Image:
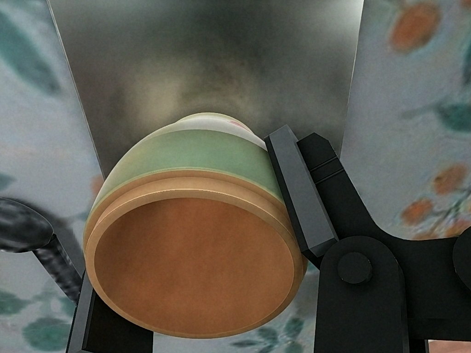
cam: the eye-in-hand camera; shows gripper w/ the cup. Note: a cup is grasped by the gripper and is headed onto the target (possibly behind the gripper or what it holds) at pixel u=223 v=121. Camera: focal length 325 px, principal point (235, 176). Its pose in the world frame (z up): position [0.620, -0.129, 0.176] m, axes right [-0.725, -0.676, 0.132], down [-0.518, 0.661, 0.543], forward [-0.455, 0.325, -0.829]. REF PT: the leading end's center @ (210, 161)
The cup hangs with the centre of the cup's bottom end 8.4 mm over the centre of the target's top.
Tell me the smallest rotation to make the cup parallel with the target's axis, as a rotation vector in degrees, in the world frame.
[5, -6, 0]
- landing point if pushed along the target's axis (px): (209, 151)
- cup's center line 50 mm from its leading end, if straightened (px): (224, 260)
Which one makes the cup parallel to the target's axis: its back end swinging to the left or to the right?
right
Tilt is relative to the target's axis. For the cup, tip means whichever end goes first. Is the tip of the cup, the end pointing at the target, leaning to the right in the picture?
Yes
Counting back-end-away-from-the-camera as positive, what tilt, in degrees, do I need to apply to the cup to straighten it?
2 degrees
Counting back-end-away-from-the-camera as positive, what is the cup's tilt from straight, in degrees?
-2 degrees
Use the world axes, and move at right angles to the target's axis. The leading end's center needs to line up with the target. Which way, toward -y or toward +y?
-y
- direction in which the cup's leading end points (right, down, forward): [0.00, -0.54, 0.84]
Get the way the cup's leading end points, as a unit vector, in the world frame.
[-0.11, -0.08, -0.99]
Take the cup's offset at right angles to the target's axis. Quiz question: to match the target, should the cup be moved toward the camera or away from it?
Toward it
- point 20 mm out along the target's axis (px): (229, 146)
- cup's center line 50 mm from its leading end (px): (197, 259)
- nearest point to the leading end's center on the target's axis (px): (225, 131)
